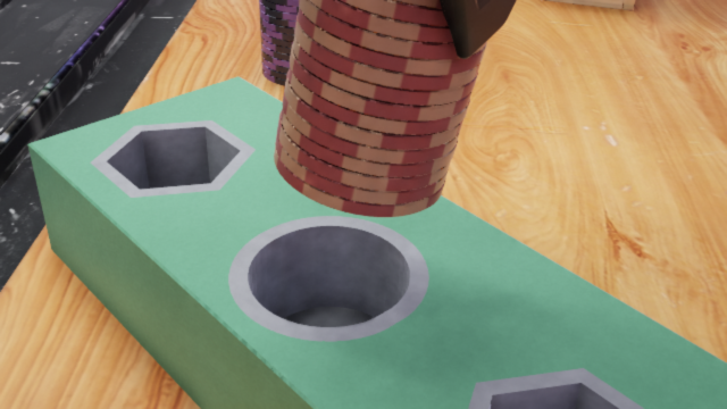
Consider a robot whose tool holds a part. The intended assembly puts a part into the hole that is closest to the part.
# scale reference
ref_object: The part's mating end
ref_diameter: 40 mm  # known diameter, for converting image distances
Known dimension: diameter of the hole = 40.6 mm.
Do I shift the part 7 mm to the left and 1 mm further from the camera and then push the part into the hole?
No. Tilt the part's back end 10.0° to the left, pivoting on its lower end. Then make that move, and guide it straight in.
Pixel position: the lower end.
(359, 168)
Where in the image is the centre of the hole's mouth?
(329, 272)
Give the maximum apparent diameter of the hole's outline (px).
162 px
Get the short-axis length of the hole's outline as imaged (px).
101 px
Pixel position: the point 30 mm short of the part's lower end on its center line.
(387, 47)
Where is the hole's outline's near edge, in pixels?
(327, 327)
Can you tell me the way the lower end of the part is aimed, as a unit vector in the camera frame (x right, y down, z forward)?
[-0.20, 0.83, 0.53]
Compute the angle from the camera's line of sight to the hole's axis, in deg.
51.6°
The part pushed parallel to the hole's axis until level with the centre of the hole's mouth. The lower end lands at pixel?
(356, 274)
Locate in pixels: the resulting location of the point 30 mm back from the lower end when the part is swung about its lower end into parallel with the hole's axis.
(362, 46)
